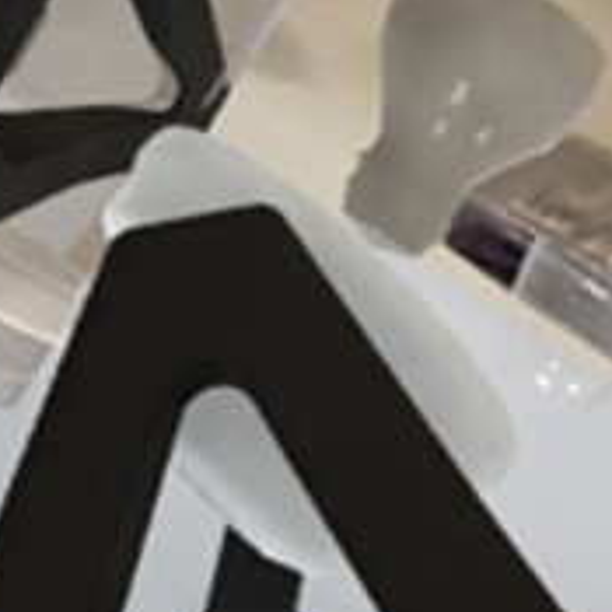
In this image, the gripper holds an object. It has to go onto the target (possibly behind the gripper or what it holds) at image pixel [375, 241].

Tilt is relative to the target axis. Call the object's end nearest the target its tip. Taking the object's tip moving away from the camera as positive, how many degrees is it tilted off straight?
14°
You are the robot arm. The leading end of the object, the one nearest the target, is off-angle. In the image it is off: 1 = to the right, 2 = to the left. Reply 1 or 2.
1
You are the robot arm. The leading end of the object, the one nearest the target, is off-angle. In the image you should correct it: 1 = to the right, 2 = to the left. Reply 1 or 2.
2
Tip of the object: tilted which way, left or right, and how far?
11° to the right
